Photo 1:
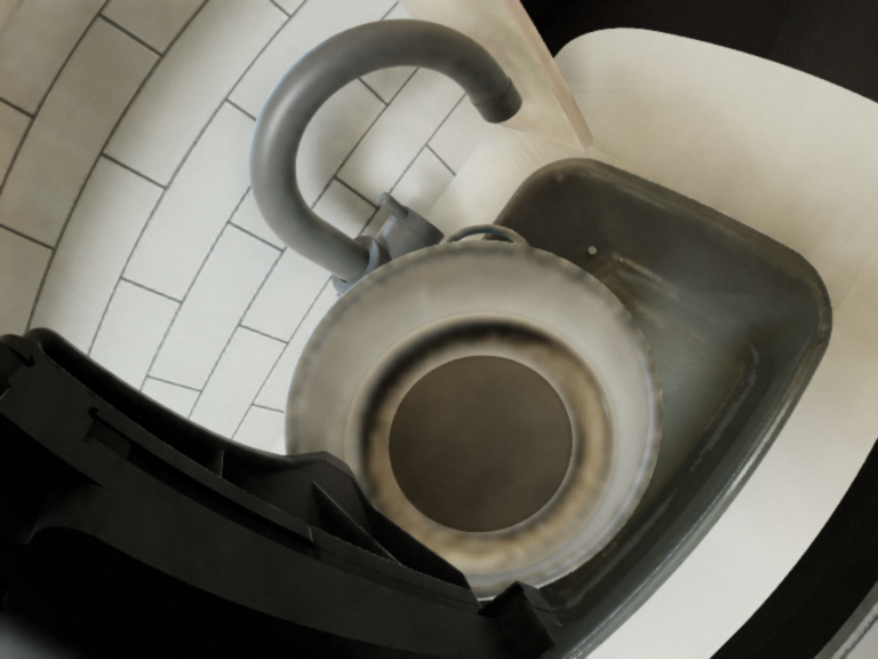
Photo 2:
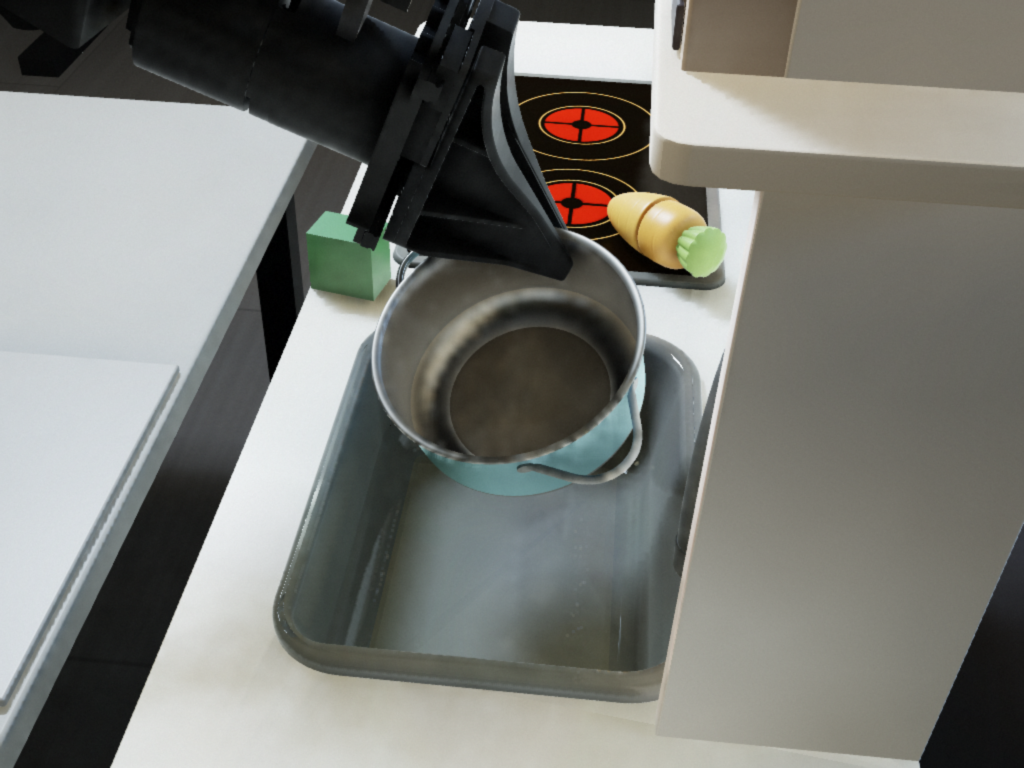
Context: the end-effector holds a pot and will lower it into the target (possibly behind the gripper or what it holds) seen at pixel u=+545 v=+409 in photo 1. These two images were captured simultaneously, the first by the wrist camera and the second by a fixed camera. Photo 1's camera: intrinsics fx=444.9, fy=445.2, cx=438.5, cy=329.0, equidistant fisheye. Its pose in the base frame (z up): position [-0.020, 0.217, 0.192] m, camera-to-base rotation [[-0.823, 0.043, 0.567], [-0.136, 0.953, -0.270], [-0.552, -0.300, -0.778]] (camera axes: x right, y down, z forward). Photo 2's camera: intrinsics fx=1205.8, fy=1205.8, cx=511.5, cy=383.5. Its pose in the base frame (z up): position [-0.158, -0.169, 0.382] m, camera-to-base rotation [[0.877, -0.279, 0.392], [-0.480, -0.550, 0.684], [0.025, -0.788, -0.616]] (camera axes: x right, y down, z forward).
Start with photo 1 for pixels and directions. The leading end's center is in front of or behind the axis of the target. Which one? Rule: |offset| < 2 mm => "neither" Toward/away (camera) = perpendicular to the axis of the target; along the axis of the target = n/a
Behind
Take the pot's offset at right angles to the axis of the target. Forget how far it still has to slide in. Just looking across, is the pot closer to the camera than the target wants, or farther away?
farther away
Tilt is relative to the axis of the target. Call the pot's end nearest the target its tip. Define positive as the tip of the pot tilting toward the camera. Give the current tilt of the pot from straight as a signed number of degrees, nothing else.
-20
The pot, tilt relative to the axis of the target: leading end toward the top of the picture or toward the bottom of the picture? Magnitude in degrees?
16° down
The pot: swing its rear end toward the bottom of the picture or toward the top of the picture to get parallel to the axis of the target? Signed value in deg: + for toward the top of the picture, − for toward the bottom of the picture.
-16
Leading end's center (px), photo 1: (479, 439)
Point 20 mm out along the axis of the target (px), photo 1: (528, 402)
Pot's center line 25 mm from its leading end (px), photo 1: (473, 422)
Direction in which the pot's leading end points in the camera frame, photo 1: [0.16, 0.48, 0.86]
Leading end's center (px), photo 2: (529, 396)
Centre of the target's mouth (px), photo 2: (510, 467)
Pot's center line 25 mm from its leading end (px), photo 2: (518, 369)
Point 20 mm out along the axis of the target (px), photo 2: (511, 434)
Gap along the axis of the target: 24 mm
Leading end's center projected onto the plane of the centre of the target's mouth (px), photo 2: (527, 434)
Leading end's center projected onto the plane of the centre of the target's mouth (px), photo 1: (503, 444)
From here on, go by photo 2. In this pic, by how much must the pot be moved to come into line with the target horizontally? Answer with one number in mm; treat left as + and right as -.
+8 mm
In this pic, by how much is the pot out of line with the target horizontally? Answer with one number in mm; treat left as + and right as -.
-8 mm
